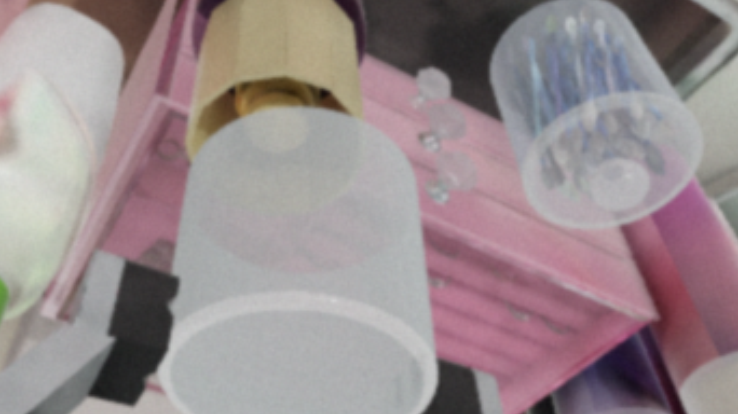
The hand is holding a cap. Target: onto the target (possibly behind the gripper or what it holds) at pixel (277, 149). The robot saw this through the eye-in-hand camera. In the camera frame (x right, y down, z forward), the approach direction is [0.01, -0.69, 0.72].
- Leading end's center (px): x=301, y=198
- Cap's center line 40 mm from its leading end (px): x=294, y=356
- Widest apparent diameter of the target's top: 182 px
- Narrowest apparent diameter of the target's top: 144 px
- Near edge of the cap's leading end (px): x=303, y=106
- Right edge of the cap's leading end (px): x=416, y=202
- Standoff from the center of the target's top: 20.3 mm
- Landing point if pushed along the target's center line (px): x=300, y=140

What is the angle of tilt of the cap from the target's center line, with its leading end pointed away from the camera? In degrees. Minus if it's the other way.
-3

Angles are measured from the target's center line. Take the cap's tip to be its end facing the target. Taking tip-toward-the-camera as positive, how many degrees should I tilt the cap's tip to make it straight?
-3 degrees

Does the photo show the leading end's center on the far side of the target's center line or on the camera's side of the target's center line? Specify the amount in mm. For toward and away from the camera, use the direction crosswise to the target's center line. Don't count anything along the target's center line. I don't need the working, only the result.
Camera's side, 3.0 mm

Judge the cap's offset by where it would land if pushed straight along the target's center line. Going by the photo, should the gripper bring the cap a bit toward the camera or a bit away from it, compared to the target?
A bit away from the camera, 3.0 mm.
